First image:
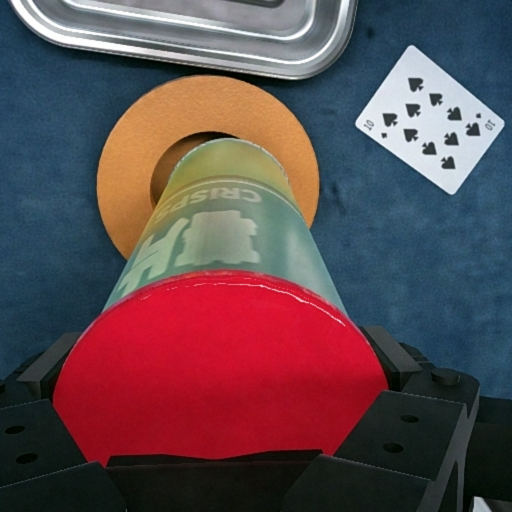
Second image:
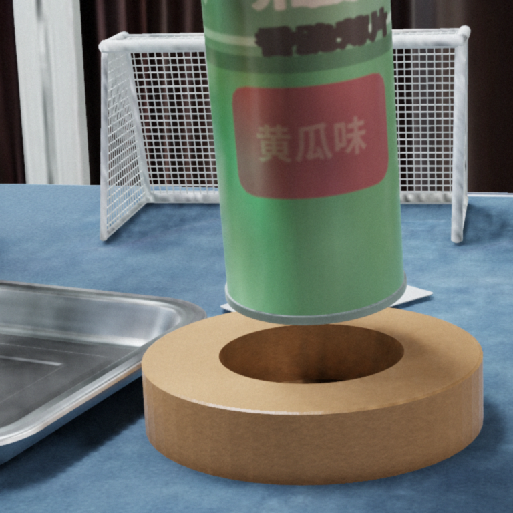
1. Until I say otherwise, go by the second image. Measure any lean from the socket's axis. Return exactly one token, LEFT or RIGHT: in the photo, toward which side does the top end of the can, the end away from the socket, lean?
LEFT

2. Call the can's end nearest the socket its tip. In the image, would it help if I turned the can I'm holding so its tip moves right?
No

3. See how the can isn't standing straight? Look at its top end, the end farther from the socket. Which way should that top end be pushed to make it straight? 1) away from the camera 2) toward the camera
1

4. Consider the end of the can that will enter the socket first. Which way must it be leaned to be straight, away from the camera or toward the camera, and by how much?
Toward the camera, 6°

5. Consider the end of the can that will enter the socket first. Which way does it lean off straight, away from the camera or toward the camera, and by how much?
Away from the camera, 6°

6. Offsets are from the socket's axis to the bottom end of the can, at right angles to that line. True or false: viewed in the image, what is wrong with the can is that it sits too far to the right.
True

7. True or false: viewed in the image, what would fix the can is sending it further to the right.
False

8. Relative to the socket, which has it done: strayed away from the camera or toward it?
away

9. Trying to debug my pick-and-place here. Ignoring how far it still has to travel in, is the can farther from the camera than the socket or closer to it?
Farther
